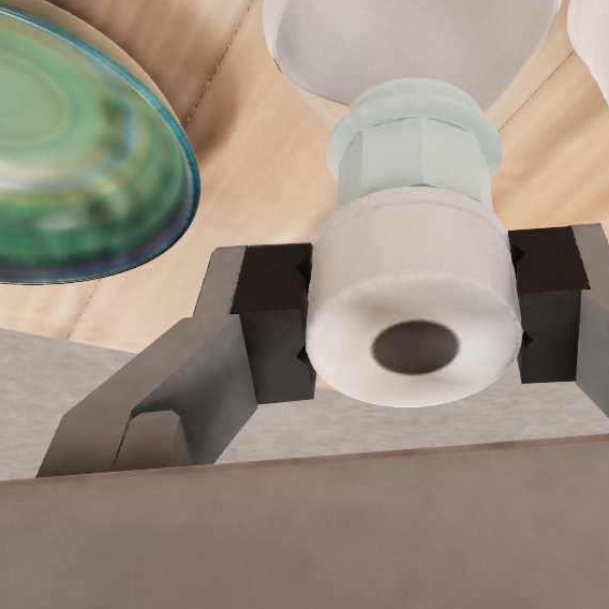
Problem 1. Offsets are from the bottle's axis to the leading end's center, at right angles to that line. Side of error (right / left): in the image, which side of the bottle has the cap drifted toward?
Left

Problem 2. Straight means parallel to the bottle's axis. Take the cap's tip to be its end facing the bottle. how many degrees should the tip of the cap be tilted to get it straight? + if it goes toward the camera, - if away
+10°

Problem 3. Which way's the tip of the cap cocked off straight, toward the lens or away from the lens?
Away

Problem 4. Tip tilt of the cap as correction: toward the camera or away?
As correction, the tip should be tilted 10° toward the camera.
